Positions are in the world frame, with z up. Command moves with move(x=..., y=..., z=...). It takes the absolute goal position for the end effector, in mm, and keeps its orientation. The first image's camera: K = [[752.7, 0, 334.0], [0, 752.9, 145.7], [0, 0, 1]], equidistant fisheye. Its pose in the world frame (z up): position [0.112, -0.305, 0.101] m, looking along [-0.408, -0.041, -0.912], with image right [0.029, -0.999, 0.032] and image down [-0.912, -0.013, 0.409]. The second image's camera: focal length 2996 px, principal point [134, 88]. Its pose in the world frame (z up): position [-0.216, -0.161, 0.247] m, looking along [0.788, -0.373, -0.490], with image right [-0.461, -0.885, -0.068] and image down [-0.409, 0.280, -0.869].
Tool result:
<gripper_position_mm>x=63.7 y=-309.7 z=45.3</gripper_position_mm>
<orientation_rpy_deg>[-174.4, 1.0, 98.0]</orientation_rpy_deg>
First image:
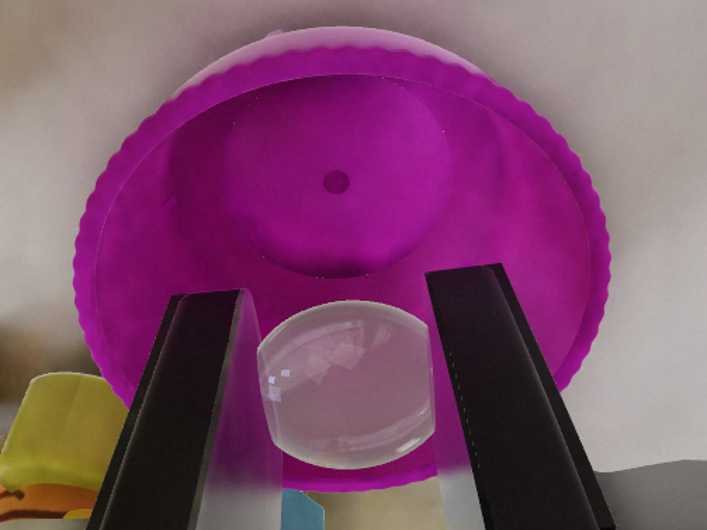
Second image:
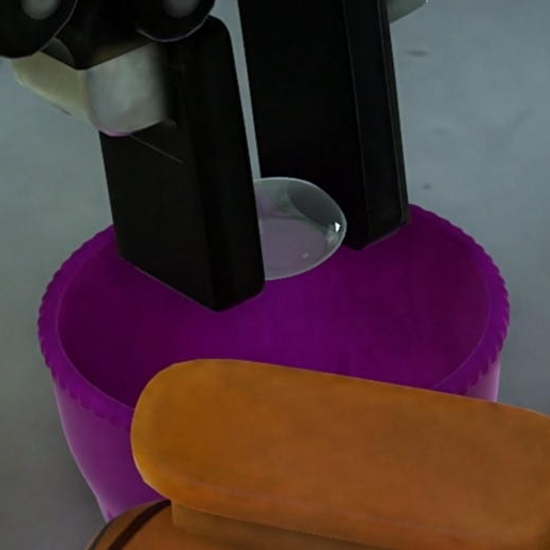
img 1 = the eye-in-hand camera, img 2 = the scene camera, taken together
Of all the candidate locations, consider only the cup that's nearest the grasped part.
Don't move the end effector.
move(x=63.7, y=-309.7, z=45.3)

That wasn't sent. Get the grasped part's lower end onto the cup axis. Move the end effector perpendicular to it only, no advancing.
move(x=64.0, y=-309.6, z=45.3)
